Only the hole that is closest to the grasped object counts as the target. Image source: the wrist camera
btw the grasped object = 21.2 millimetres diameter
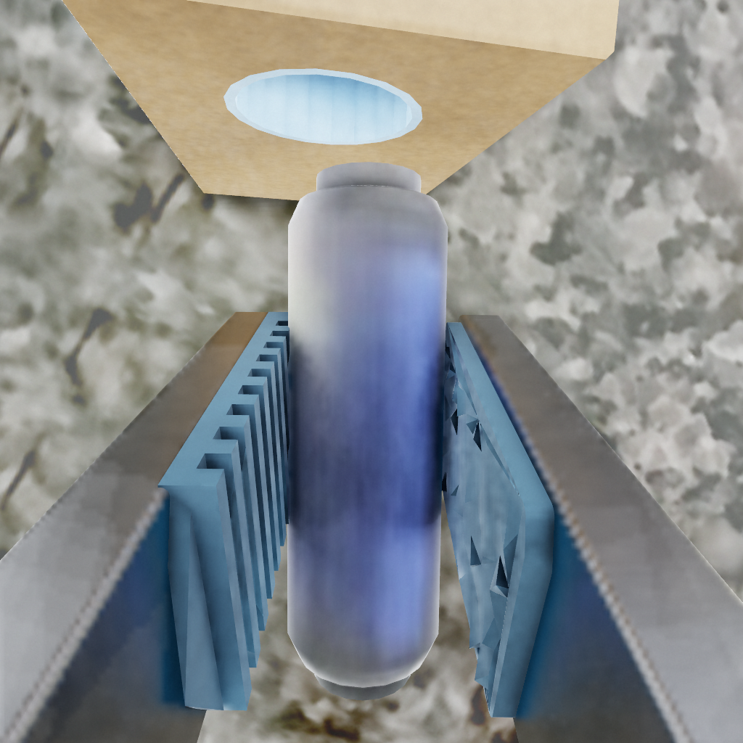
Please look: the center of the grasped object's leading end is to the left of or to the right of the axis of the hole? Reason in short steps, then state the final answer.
Leading end at (368, 180), hole at (325, 113)
Gap along the axis ≈ 8.0 mm
Pushed straight in, it lands at (371, 117)
Its miss has a component of 46.3 px to the right
Scale that way ≈ 7.64 px/mm
Offset = 46.3 / 7.64 = 6.1 mm
=> right

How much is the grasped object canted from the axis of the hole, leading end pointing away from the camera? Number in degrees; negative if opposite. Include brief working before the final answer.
If it were straight, the grasped object would be seen about 77° from end-on
It's seen about 73° from end-on
Its tail end leans 77 - 73 = 4° nearer to the camera, so its leading end points further from the camera
=> 4

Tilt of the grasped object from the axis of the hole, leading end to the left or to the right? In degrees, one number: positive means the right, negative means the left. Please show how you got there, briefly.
Leading end at (368, 180)
50 mm back along its center line: (364, 544)
If it were straight, that would be at (354, 534)
The difference has a component of 9.0 px to the right
At about 6.95 px/mm, that's 9.0 / 6.95 = 1.3 mm
Its tail end leans asin(1.3 / 50) = 1° that way, so its leading end points to the left
=> -1

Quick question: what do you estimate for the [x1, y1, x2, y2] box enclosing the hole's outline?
[234, 74, 411, 141]

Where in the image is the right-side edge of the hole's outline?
(411, 119)

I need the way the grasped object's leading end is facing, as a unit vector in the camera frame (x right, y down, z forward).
[0.01, -1.00, -0.07]
